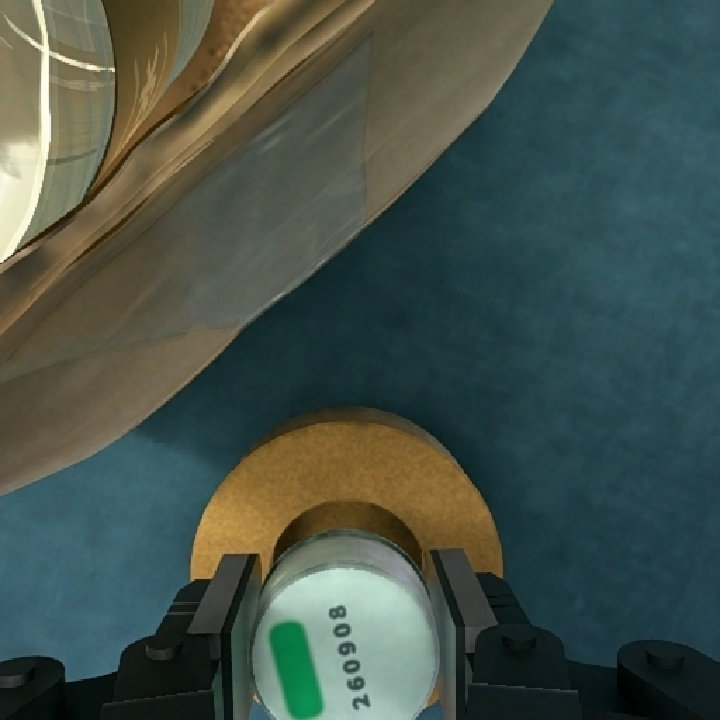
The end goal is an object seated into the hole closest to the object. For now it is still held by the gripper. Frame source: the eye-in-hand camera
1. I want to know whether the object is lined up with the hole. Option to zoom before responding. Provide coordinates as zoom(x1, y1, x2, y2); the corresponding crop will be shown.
zoom(120, 330, 510, 720)
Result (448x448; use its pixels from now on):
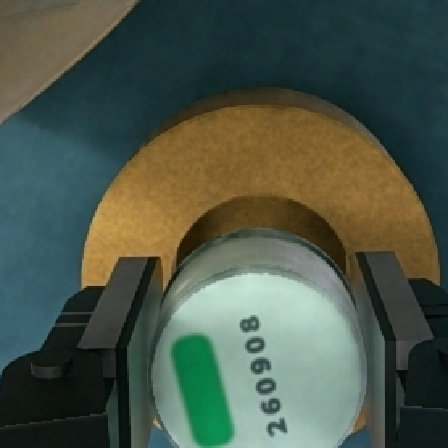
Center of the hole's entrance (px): [260, 284]
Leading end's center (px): [258, 327]
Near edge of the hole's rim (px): [262, 194]
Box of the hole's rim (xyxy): [170, 194, 351, 373]
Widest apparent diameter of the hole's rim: 182 px
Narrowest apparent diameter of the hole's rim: 178 px
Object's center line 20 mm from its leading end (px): [257, 377]
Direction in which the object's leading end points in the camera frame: [-0.01, -0.04, 1.00]
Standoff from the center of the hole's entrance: 30.3 mm
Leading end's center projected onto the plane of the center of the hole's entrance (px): [259, 270]
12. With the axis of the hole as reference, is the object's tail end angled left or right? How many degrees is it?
Right, 0.1 deg
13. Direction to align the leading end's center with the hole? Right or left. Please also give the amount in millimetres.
Right, 0.4 mm
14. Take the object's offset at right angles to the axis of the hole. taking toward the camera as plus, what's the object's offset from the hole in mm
+2.9 mm
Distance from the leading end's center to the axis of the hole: 2.9 mm
